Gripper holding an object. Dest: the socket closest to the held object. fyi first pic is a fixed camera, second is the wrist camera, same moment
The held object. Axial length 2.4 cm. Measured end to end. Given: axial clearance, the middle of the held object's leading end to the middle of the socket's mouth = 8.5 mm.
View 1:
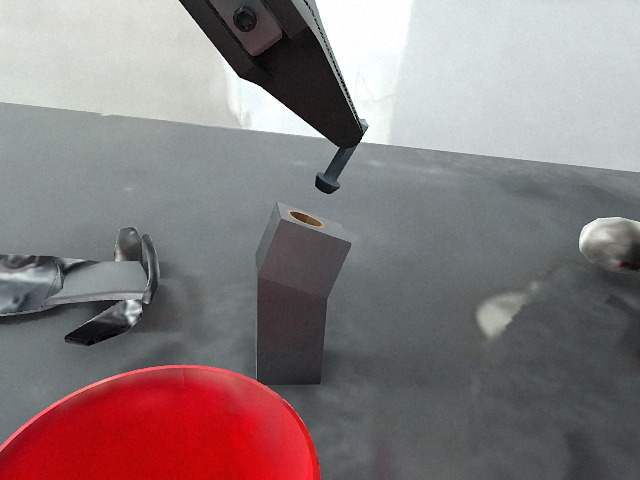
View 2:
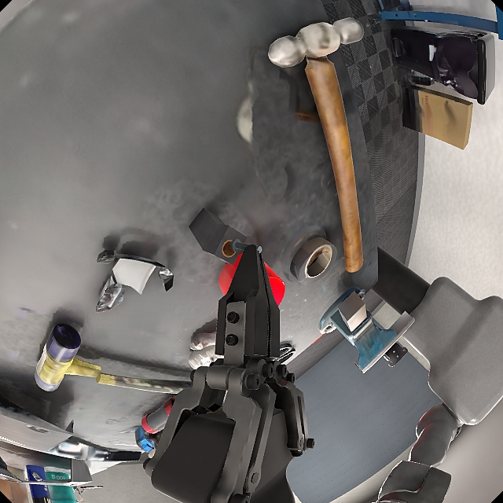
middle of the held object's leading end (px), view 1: (322, 190)
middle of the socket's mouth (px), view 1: (305, 218)
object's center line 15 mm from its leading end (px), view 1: (348, 146)
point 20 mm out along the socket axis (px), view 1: (333, 153)
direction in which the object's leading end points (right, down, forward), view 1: [-0.48, 0.78, 0.40]
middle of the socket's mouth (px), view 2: (229, 248)
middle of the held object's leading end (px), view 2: (232, 244)
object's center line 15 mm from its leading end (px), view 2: (249, 247)
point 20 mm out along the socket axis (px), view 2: (246, 253)
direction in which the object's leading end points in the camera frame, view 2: [-0.71, -0.15, 0.69]
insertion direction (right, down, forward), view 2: [-0.55, -0.15, 0.82]
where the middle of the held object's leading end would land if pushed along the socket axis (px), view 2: (226, 242)
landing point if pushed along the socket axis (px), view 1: (311, 216)

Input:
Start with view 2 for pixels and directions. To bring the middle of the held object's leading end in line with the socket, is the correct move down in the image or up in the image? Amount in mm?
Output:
down, 3 mm

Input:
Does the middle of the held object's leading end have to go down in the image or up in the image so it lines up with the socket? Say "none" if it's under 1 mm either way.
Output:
down

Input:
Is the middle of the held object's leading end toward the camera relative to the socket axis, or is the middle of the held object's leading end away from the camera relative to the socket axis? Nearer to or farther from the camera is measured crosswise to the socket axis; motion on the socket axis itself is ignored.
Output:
toward

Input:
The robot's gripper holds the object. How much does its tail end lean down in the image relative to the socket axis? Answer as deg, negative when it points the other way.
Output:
-3

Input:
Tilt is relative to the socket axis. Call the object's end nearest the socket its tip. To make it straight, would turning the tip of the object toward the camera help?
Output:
No

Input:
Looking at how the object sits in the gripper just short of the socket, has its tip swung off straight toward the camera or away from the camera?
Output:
Its tip has swung 11° toward the camera.

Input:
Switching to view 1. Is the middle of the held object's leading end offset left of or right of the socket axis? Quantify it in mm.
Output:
right, 1 mm

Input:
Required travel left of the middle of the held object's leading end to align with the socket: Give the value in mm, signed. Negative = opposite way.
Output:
1

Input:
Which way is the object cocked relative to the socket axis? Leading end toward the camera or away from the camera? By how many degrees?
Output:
away, 9 degrees

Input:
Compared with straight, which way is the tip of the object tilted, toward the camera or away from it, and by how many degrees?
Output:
Away from the camera, 9°
